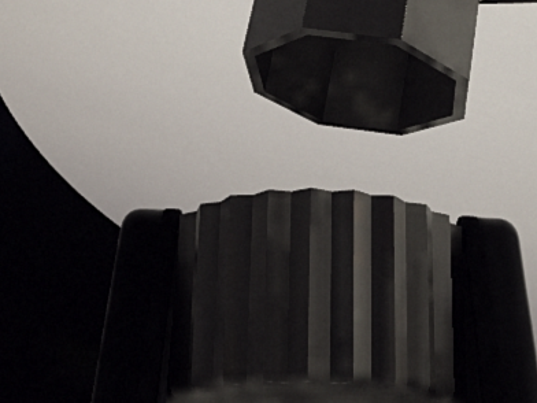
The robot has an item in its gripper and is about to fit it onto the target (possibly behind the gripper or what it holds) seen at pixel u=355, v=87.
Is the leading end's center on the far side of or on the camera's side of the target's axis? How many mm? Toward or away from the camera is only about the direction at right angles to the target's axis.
Far side, 5 mm

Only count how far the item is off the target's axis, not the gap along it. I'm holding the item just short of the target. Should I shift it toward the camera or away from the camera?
I should shift it toward the camera.

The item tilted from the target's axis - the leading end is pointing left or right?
Left

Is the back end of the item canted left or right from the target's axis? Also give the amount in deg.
Right, 9°

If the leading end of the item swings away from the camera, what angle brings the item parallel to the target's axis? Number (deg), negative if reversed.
-1

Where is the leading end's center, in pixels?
(316, 238)

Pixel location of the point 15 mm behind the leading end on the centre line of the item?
(314, 374)

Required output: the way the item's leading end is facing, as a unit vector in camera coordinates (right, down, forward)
[0.02, -0.89, 0.45]

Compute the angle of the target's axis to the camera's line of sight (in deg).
65°

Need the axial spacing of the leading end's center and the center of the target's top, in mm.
17 mm

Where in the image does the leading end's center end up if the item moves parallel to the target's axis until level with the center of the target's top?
(341, 101)

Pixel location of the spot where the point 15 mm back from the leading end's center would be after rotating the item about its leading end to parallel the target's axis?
(293, 372)
